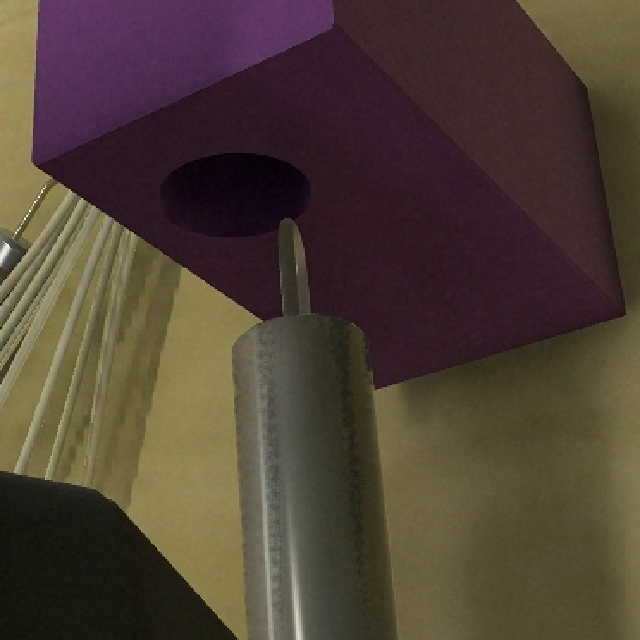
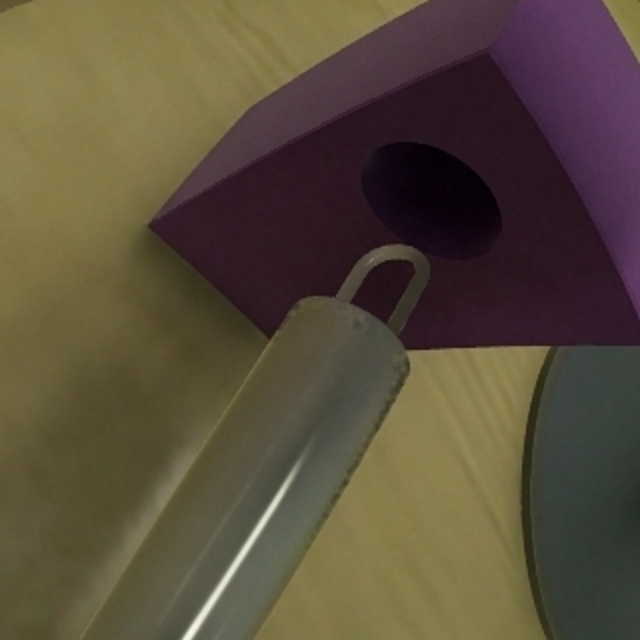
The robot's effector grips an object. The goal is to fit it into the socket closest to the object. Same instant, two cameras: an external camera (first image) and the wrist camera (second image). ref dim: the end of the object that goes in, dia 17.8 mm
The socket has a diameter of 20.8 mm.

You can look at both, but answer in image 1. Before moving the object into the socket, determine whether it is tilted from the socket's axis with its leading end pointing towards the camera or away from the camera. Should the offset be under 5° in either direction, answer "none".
none
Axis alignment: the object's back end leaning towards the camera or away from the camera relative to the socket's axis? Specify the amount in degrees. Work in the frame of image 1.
1° towards
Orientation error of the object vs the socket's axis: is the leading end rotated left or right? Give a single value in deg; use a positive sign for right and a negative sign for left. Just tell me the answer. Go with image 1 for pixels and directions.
-1
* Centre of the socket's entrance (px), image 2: (429, 203)
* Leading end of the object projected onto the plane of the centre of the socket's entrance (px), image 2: (412, 235)
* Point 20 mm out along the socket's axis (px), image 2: (369, 302)
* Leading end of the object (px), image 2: (405, 247)
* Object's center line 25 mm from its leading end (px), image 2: (329, 377)
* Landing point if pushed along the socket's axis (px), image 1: (289, 208)
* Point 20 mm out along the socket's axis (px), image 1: (238, 328)
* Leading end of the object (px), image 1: (290, 225)
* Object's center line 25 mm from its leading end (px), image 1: (303, 390)
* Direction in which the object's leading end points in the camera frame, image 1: [-0.01, -0.88, 0.47]
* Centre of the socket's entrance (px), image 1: (234, 197)
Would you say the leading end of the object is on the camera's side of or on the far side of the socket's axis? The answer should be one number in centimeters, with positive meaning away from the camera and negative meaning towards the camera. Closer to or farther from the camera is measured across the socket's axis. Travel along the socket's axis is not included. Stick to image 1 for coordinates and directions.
0.35
